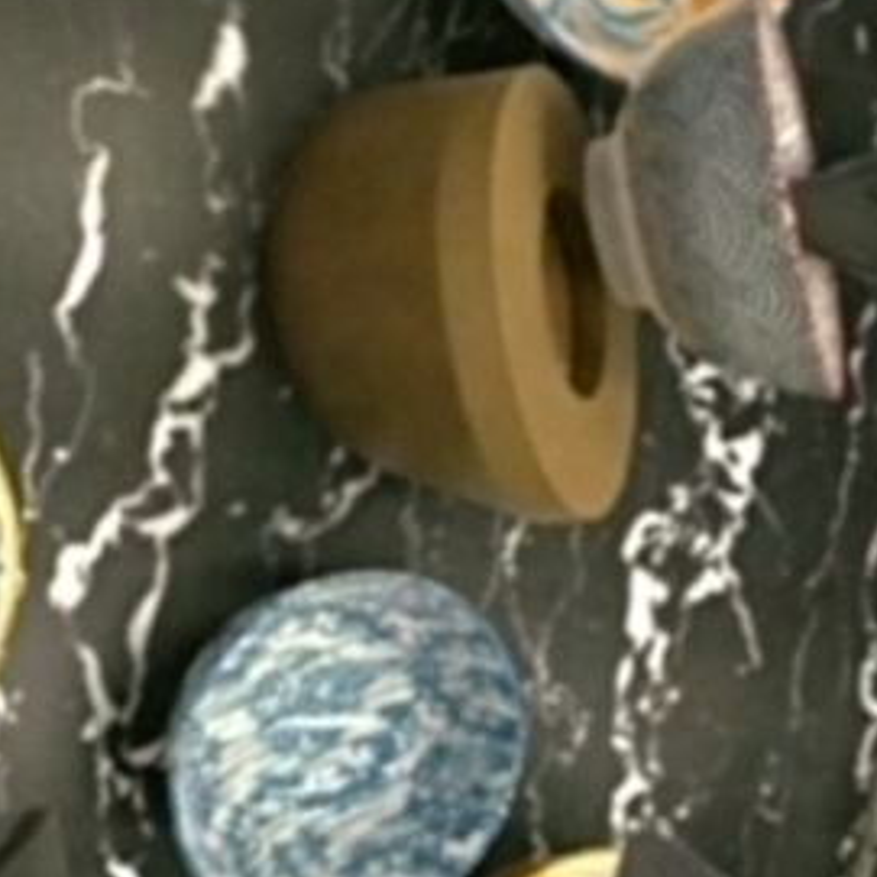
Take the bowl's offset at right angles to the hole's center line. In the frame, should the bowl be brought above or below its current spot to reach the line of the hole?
Below
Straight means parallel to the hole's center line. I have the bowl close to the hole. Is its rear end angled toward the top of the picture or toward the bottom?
Top
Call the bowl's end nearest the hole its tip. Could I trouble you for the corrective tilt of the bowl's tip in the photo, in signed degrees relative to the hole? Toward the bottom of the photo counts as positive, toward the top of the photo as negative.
-3°
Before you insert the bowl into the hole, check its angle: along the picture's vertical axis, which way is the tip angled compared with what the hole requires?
Down
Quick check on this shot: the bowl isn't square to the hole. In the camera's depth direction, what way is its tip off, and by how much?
Toward the camera, 3°
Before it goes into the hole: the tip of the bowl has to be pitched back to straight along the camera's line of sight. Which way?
Away from the lens
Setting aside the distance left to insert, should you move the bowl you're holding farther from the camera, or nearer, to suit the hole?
Nearer
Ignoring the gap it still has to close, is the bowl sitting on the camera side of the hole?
No
